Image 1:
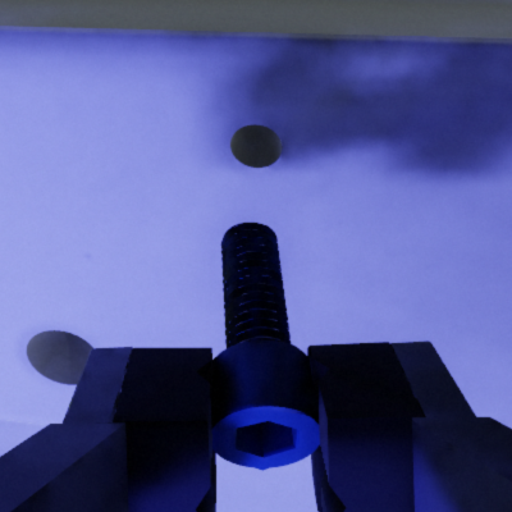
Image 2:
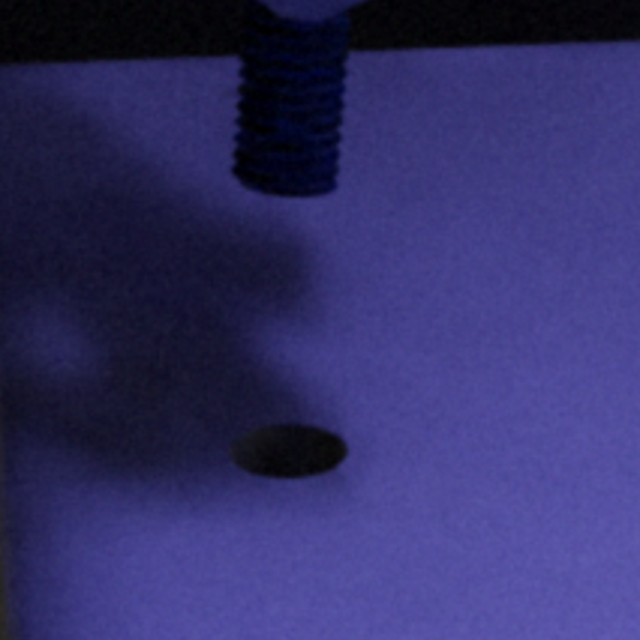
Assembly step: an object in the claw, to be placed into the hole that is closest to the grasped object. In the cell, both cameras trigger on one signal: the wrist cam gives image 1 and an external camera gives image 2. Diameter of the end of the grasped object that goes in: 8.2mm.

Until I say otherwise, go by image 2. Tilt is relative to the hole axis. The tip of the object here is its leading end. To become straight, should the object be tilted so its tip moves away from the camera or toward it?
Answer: It should be tilted so its tip moves away from the camera.
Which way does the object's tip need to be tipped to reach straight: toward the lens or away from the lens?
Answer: Away from the lens, by 8°.
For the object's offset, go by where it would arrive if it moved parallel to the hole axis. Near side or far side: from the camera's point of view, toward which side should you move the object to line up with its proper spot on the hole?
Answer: Near side
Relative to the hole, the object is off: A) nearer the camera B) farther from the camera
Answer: B
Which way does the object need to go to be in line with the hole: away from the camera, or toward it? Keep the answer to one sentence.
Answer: It needs to go toward the camera.
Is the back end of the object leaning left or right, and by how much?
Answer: Right, 5°
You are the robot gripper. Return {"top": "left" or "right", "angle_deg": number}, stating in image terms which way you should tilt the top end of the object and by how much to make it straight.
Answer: {"top": "left", "angle_deg": 5}
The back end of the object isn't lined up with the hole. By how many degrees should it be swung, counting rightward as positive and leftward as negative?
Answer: -5°
